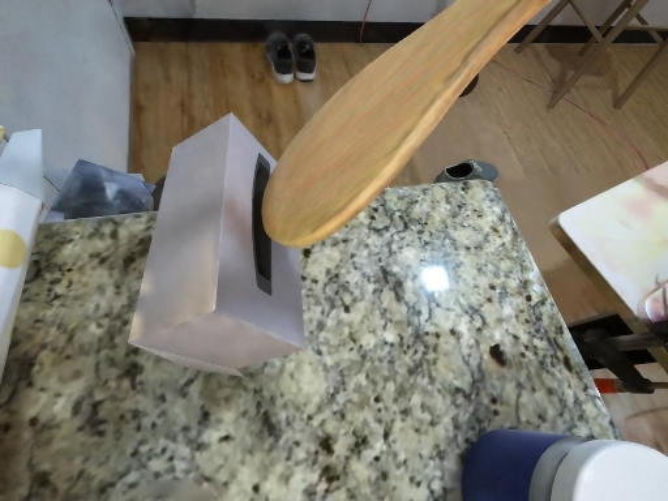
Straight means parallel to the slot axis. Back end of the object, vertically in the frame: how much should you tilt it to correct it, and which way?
12°, down
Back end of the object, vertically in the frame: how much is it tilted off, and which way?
12°, up
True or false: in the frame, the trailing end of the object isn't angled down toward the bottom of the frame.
True
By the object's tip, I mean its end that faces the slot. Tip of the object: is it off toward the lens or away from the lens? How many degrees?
Away from the lens, 11°
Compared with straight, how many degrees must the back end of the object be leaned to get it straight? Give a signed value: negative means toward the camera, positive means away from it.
+11°
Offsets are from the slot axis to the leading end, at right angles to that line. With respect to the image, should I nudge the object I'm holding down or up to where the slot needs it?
up
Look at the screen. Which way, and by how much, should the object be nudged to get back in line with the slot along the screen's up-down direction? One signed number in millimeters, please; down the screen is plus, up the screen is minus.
-1.0 mm
